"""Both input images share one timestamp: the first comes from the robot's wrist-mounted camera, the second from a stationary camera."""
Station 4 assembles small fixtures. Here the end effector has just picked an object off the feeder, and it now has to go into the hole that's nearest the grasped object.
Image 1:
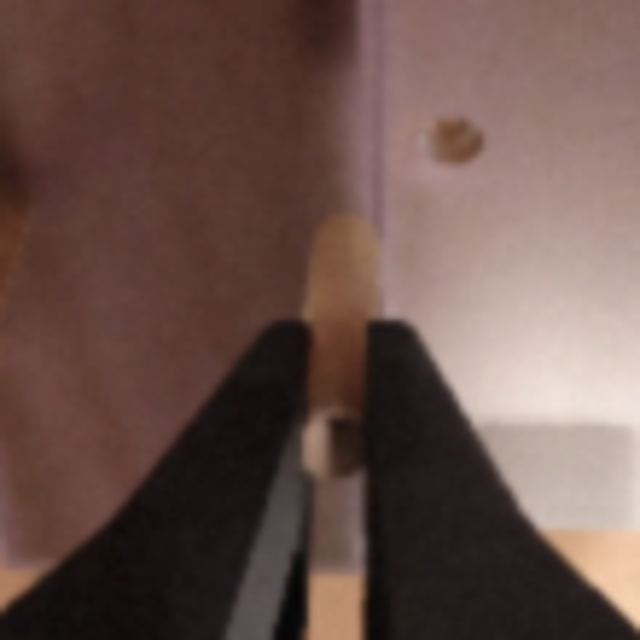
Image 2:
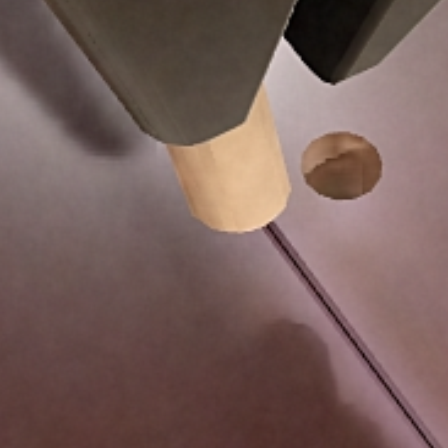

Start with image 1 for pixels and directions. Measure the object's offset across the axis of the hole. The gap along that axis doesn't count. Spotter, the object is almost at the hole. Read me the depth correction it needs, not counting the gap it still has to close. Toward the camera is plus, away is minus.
+3.3 mm

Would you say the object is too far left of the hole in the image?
Yes

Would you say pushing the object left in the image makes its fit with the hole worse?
Yes

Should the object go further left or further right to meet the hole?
right

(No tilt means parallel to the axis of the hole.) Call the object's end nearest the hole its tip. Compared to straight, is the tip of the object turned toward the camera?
No

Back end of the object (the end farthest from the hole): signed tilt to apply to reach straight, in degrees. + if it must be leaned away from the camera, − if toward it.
15°
